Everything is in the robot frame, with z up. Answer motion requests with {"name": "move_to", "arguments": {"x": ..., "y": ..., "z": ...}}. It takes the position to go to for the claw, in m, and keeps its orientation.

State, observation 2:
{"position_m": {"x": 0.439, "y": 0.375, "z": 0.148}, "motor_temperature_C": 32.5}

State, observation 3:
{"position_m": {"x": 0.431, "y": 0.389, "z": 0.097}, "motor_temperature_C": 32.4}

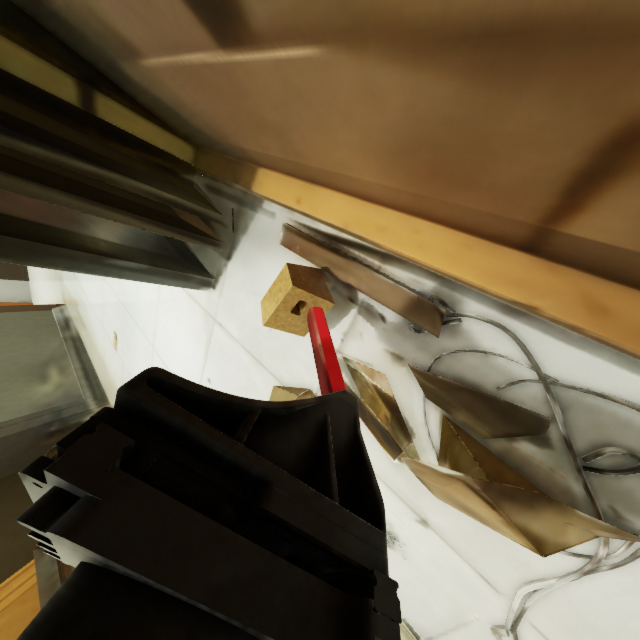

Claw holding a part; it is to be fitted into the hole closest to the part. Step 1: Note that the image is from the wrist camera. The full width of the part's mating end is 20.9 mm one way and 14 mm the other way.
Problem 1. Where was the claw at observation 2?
{"x": 0.439, "y": 0.375, "z": 0.148}
